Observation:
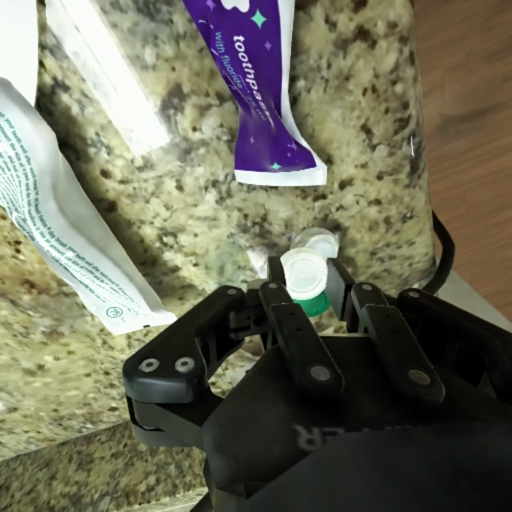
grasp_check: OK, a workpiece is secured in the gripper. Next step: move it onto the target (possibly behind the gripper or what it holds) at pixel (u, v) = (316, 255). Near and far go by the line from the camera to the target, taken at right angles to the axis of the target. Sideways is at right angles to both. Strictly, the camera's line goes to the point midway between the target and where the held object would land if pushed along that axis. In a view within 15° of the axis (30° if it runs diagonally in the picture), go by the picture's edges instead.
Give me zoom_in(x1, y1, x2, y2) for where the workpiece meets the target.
zoom_in(250, 210, 370, 330)
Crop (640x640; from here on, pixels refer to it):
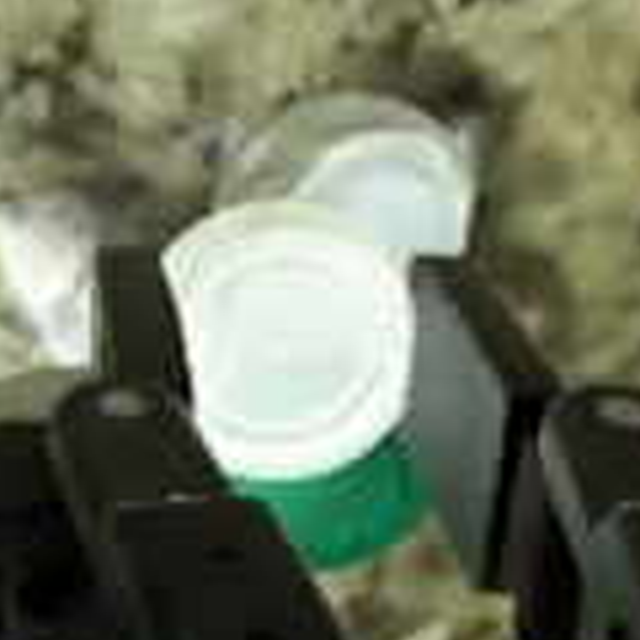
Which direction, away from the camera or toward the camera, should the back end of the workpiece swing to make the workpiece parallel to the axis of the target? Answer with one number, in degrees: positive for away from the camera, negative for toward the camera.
12
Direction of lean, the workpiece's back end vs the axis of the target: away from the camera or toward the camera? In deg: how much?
toward, 12°
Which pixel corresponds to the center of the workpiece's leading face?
[272, 330]
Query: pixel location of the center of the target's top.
[356, 243]
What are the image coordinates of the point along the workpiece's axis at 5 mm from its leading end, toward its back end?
[278, 348]
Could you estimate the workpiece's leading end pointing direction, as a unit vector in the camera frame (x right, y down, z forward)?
[0.00, -0.36, 0.93]
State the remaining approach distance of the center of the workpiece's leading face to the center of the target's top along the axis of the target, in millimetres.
10.5 mm
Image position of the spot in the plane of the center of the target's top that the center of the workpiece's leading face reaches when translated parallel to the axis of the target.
[255, 279]
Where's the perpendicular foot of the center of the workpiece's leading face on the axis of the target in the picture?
[378, 293]
